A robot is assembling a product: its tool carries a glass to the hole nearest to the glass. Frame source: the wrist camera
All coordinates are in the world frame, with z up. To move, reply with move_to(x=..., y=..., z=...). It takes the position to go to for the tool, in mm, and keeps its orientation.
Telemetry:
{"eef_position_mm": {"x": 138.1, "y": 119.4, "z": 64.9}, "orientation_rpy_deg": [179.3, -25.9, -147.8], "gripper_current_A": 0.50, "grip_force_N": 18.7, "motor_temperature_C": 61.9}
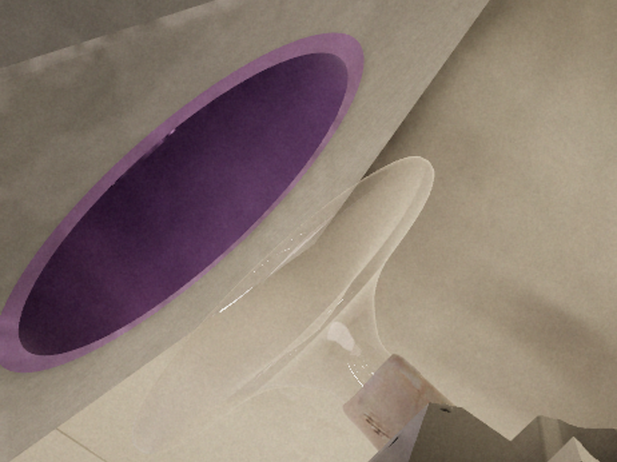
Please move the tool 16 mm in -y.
move_to(x=138.1, y=103.4, z=64.9)
